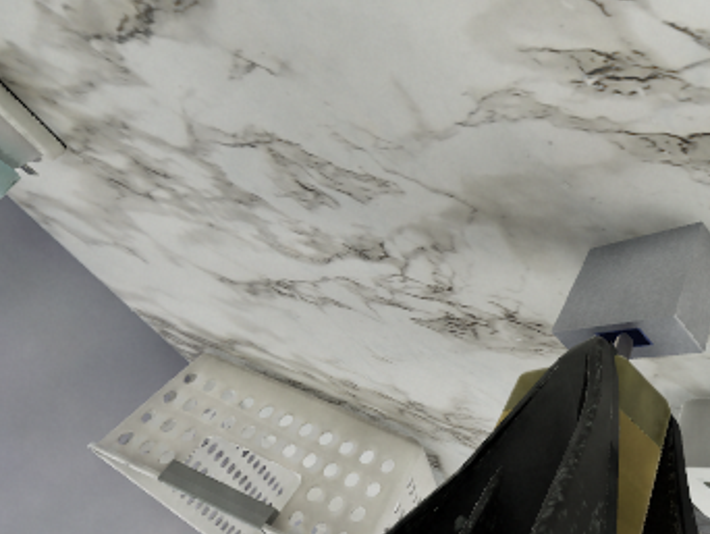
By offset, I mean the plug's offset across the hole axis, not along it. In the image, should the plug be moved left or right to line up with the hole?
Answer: Right
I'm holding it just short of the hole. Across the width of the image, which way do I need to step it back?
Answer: To the right.
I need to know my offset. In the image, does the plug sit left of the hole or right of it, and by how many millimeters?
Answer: Left of it, 3 mm
